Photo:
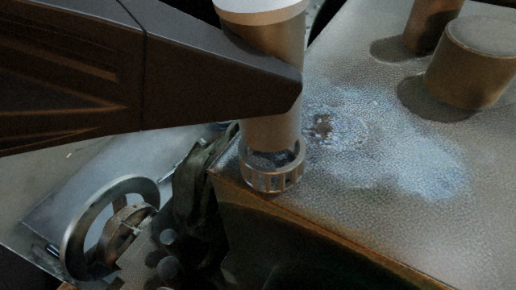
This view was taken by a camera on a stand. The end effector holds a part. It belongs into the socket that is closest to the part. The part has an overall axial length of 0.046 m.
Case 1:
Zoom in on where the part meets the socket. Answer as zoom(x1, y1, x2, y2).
zoom(130, 0, 410, 280)
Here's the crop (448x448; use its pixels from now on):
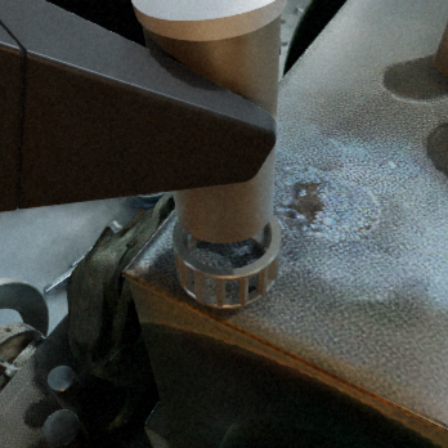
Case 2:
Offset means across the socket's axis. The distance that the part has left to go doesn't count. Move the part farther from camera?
Yes
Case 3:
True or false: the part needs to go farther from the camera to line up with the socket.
True
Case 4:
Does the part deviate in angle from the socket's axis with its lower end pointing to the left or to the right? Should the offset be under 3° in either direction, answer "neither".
neither
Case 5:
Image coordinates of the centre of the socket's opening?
(227, 232)
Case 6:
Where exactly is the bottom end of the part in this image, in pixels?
(224, 207)
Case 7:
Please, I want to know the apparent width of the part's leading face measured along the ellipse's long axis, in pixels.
96
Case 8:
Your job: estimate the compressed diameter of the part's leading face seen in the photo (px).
71
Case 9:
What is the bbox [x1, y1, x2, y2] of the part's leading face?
[176, 174, 272, 245]
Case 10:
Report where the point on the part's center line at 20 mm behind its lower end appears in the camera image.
(219, 130)
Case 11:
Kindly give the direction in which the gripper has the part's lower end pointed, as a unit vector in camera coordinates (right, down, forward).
[0.08, 0.63, 0.77]
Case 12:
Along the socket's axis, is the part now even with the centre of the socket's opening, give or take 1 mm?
no
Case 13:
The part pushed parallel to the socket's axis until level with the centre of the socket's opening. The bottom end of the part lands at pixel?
(224, 241)
